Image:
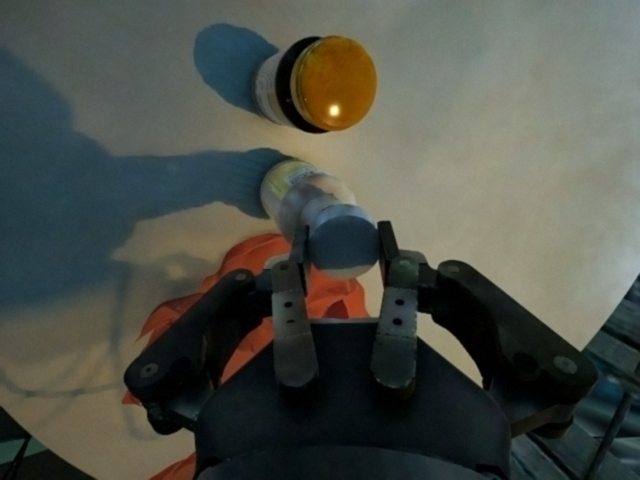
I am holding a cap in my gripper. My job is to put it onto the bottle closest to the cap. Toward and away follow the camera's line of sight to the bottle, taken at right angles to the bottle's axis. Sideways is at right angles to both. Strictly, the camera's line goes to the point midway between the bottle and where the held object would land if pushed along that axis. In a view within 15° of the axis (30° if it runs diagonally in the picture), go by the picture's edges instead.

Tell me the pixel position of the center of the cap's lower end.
(342, 236)
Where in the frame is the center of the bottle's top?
(334, 229)
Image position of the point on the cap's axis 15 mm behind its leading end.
(345, 248)
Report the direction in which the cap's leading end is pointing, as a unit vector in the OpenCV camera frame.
[-0.04, -0.47, 0.88]
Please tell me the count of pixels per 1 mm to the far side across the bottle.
1.4
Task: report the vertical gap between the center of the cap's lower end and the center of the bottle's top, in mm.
11.2 mm
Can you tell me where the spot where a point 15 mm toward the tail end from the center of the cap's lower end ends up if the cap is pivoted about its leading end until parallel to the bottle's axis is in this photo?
(354, 246)
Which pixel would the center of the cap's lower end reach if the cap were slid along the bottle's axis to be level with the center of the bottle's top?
(334, 229)
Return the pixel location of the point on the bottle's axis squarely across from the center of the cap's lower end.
(342, 235)
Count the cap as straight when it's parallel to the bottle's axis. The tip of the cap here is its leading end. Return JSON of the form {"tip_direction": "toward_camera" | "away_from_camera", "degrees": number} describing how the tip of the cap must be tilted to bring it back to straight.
{"tip_direction": "toward_camera", "degrees": 10}
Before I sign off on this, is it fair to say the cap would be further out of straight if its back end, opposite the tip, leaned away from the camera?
No
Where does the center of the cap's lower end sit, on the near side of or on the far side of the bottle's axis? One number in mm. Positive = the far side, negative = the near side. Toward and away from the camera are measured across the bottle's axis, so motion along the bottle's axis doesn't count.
0.0
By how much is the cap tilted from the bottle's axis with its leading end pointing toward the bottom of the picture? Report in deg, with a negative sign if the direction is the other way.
-16
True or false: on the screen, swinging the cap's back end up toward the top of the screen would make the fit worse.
False
